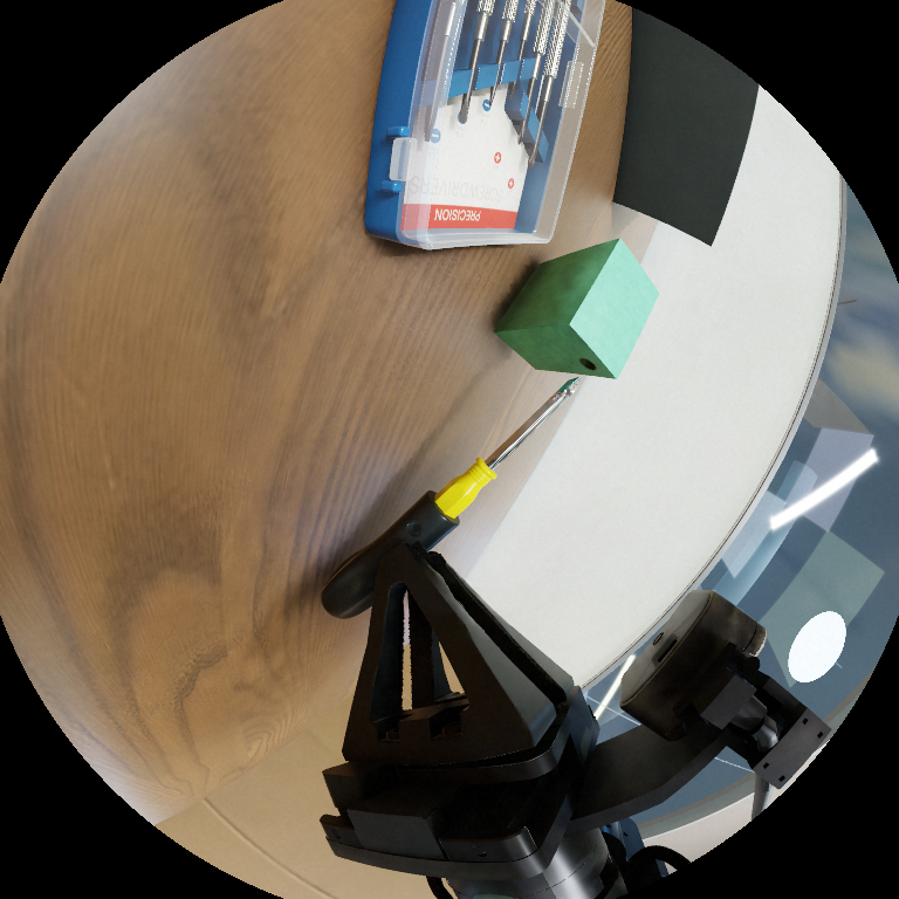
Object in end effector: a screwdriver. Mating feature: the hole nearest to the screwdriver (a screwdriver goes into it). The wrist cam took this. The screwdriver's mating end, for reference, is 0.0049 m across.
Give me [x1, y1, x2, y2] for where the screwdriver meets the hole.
[500, 330, 620, 450]
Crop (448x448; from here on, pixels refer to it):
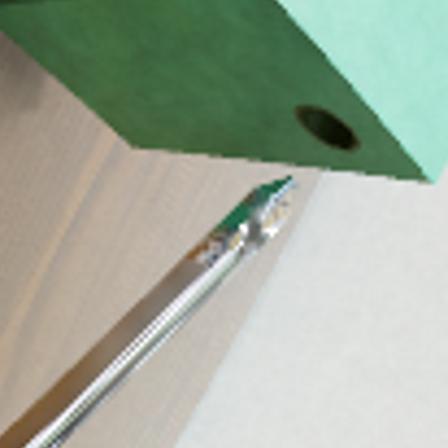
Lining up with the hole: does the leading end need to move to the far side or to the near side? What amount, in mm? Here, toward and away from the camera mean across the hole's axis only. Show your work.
Leading end at [294, 180], hole at [327, 128]
Gap along the axis ≈ 6.8 mm
Pushed straight in, it lands at [325, 126]
Its miss has a component of 0.4 px to the near side
Scale that way ≈ 3.8 px/mm
Offset = 0.4 / 3.8 = 0.1 mm
Final answer: 0.1 mm to the far side
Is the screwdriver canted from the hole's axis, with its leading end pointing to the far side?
no
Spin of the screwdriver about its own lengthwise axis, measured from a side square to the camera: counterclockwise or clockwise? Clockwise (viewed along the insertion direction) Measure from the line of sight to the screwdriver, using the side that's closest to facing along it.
clockwise
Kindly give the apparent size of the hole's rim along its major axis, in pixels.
65
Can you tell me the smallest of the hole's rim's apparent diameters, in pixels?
26
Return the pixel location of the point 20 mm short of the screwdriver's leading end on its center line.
[156, 317]
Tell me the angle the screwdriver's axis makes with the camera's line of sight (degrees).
75
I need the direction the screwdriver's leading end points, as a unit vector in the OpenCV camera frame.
[0.71, -0.69, -0.16]
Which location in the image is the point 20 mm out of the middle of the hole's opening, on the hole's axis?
[232, 290]
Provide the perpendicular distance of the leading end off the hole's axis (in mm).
0.3
